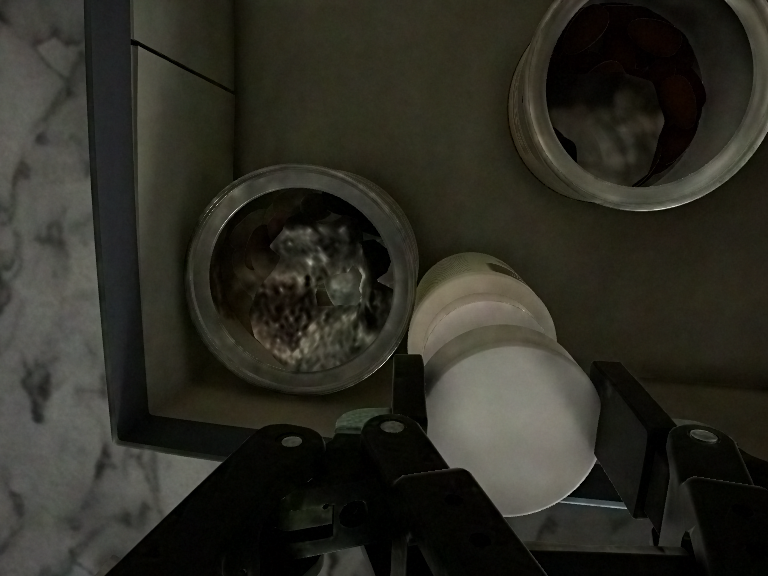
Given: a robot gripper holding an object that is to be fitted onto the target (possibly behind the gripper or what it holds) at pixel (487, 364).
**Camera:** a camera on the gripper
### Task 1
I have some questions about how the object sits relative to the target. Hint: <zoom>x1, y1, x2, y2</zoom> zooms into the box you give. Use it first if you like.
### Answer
<zoom>310, 190, 660, 540</zoom>
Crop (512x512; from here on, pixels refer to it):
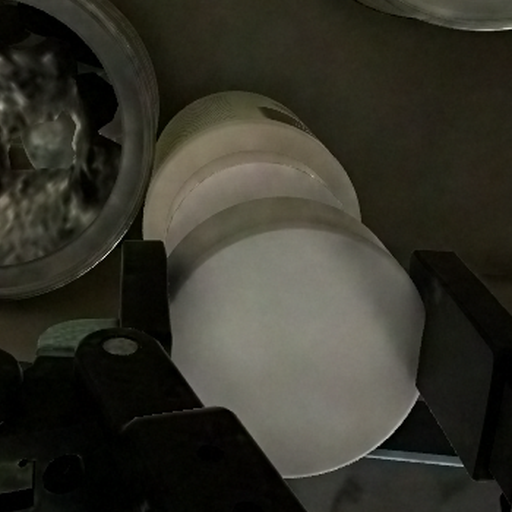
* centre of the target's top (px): (259, 255)
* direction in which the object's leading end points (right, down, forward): [0.01, -0.22, 0.97]
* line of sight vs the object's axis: 25°
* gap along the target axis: 29 mm
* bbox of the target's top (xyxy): [164, 163, 355, 345]
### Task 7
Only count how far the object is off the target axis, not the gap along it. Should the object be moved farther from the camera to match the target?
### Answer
No
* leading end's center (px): (276, 318)
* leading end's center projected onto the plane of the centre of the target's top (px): (261, 271)
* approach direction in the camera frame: [0.07, -0.16, 0.98]
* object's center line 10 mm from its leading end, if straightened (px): (282, 338)
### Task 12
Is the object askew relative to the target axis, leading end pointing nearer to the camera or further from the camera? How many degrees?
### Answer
5° nearer
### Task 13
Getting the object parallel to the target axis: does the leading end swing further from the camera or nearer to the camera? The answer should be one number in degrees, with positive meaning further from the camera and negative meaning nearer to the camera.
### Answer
5
